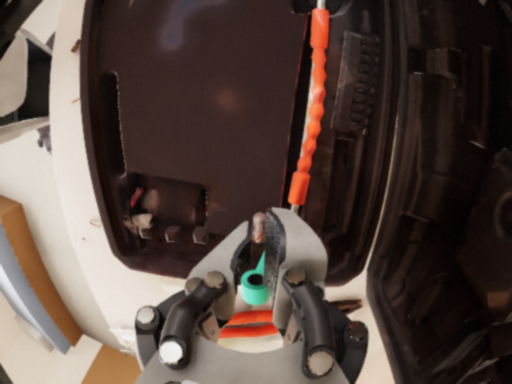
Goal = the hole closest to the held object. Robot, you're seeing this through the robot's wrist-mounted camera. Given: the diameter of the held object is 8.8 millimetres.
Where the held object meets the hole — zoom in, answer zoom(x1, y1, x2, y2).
zoom(150, 160, 290, 300)
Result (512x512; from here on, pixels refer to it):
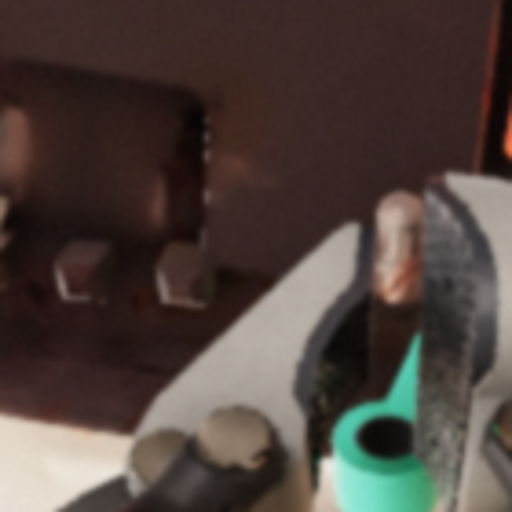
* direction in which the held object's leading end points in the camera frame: [0.00, 0.75, 0.66]
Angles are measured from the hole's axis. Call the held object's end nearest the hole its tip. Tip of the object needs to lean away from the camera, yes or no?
No
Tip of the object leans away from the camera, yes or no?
Yes
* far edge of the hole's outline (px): (388, 417)
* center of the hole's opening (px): (387, 436)
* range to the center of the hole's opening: 15.8 cm
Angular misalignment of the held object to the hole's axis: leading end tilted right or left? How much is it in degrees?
0°
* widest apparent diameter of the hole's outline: 59 px
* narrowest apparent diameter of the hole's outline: 40 px
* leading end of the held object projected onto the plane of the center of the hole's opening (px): (398, 430)
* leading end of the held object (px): (400, 286)
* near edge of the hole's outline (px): (387, 457)
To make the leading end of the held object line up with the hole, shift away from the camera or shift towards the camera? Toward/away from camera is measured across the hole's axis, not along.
towards
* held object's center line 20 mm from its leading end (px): (401, 207)
